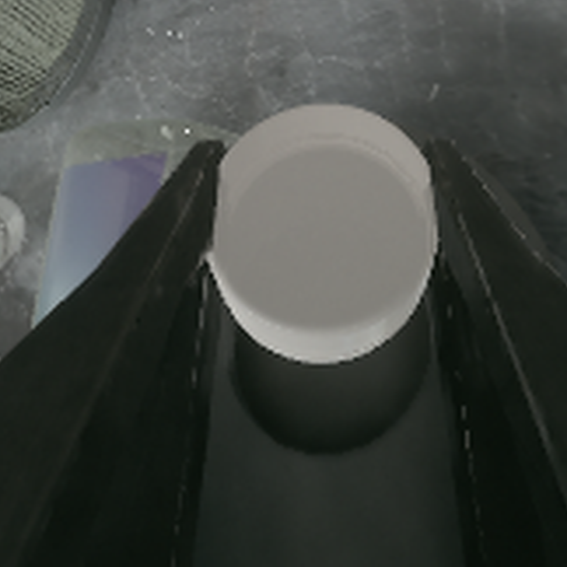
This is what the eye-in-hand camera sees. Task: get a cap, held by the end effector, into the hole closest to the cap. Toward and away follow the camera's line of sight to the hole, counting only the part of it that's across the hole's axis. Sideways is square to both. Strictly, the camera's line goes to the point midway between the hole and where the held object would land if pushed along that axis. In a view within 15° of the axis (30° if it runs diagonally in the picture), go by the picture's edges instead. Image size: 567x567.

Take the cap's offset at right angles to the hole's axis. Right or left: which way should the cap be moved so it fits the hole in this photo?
left

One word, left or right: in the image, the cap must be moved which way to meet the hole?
left

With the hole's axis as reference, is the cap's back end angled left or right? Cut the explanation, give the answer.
right

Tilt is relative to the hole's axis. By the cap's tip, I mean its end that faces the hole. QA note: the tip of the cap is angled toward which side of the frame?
Left

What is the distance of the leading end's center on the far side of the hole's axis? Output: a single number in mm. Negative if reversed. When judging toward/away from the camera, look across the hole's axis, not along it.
7

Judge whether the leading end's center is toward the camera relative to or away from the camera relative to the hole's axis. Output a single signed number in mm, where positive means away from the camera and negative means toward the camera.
7

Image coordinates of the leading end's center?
(324, 237)

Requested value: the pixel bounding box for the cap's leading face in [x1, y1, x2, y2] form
[217, 142, 431, 362]

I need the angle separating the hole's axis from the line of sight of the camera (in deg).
15.0°

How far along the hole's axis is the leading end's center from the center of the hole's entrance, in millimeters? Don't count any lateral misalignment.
Can't tell exactly at this size: roughly 17 to 31 mm. A closer look would settle it.

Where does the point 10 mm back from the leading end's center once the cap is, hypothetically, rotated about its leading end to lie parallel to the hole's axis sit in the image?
(318, 215)

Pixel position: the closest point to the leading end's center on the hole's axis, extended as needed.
(313, 282)

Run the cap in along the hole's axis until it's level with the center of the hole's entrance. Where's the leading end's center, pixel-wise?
(336, 280)
